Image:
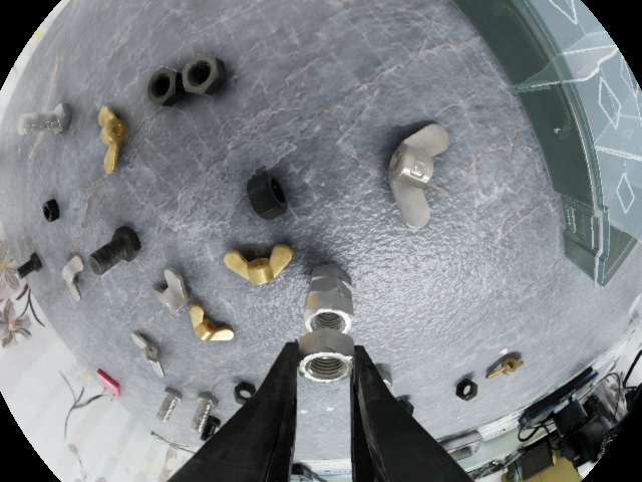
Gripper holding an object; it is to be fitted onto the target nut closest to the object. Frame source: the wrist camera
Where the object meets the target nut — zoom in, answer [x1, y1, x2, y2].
[260, 270, 370, 380]
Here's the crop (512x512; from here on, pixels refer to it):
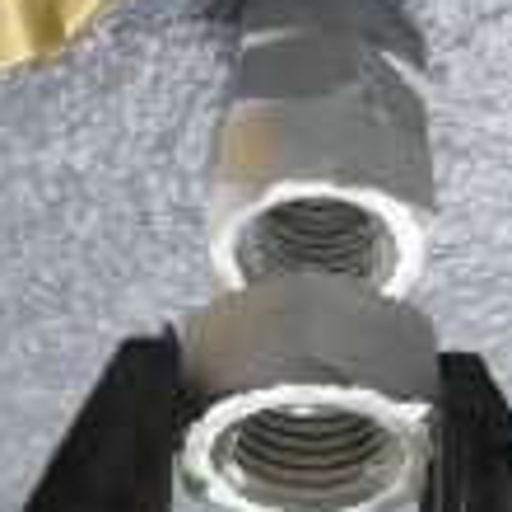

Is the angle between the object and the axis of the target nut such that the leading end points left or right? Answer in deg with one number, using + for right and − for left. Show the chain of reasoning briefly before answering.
Leading end at (308, 357)
10 mm back along its center line: (307, 436)
If it were straight, that would be at (305, 436)
The difference has a component of 2.5 px right
At about 11.03 px/mm, that's 2.5 / 11.03 = 0.2 mm
Its back end leans asin(0.2 / 10) = 1° that way, so its leading end points left
So: -1

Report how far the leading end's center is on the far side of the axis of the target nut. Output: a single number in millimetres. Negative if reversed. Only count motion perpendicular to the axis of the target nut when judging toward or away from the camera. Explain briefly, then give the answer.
Leading end at (308, 357), target nut at (315, 258)
Gap along the axis ≈ 12.4 mm
Pushed straight on, it lands at (312, 270)
Its miss has a component of 12.0 px away from the camera
Scale that way ≈ 6.8 px/mm
Offset = 12.0 / 6.8 = 1.8 mm
So: +1.8

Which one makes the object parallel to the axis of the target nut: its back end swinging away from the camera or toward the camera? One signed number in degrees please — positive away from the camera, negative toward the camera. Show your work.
If it were straight, the object would be seen about 48° from end-on
It's seen about 48° from end-on
Its back end leans 48 - 48 = 0°
So: 0
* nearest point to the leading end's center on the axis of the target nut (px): (311, 345)
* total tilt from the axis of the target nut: 1 degree
